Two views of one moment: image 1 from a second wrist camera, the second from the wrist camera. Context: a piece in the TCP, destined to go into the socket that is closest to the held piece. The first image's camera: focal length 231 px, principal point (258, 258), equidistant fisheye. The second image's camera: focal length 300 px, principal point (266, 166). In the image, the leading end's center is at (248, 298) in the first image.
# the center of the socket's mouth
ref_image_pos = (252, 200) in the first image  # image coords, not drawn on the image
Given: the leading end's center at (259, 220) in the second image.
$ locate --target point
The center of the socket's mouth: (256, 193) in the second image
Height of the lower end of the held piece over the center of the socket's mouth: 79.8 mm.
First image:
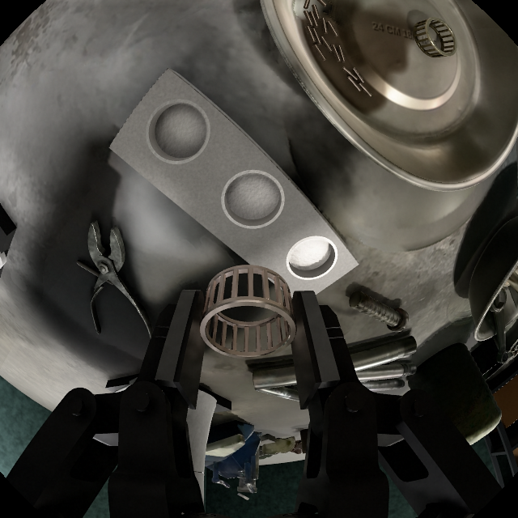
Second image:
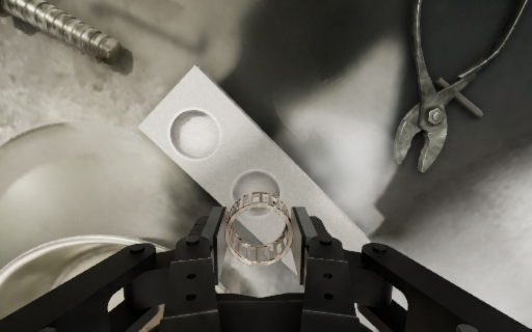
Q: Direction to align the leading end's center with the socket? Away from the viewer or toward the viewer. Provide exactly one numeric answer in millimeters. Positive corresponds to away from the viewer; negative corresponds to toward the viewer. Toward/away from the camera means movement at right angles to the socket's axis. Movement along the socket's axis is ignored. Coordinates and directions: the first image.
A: -10.4

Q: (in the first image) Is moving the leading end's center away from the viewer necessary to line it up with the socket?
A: no

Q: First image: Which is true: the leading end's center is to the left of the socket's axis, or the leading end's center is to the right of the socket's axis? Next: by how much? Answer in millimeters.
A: left, 3.8 mm

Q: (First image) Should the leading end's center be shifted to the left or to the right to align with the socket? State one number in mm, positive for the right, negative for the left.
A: +3.8

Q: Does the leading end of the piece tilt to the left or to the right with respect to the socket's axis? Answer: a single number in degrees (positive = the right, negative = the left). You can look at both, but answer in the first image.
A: +1.0
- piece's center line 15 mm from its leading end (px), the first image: (247, 328)
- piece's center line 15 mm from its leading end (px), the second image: (259, 232)
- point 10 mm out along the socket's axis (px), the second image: (255, 197)
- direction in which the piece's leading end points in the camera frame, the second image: [-0.02, -0.22, 0.98]
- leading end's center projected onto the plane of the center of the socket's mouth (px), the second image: (260, 181)
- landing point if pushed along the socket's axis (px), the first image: (247, 215)
